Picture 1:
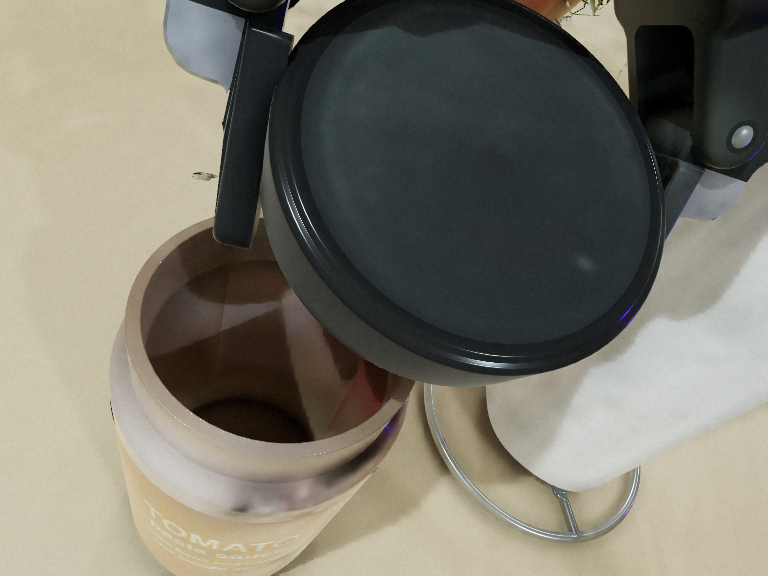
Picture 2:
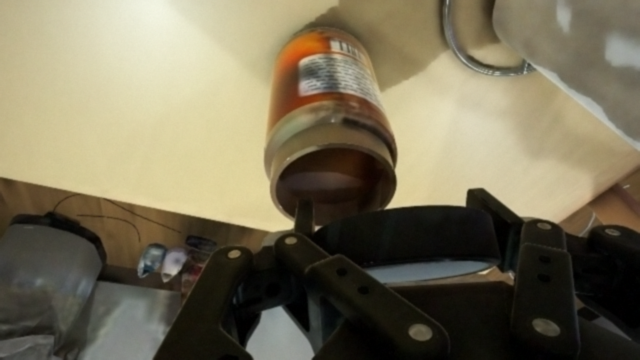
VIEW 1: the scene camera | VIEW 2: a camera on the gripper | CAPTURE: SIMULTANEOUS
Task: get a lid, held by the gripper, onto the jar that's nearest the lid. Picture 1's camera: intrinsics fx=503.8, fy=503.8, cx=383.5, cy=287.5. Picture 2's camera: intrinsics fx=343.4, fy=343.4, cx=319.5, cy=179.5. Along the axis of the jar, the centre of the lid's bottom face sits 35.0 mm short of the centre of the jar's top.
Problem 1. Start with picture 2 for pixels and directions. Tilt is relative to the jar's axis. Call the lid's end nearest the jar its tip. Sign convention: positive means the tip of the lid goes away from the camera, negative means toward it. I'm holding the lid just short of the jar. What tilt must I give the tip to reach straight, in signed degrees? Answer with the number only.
22
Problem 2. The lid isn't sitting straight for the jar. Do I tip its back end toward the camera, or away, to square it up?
Toward
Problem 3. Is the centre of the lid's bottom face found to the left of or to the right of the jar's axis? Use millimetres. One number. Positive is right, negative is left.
26.5
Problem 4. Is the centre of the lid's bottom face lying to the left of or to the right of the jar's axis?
right
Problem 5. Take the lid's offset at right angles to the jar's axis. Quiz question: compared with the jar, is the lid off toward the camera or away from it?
Toward it
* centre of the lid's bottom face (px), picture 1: [449, 200]
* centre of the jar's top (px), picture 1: [287, 313]
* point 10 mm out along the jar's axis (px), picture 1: [295, 287]
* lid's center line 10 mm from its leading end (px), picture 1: [471, 176]
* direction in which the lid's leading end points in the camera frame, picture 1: [-0.28, 0.27, 0.92]
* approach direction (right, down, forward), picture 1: [-0.31, 0.60, 0.74]
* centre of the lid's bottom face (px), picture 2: [397, 232]
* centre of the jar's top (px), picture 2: [333, 192]
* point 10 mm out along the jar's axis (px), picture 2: [335, 206]
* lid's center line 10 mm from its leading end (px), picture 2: [401, 255]
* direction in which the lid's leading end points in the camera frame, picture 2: [-0.06, -0.92, 0.38]
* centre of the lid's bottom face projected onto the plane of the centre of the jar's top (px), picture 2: [383, 175]
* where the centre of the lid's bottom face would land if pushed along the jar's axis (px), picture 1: [392, 301]
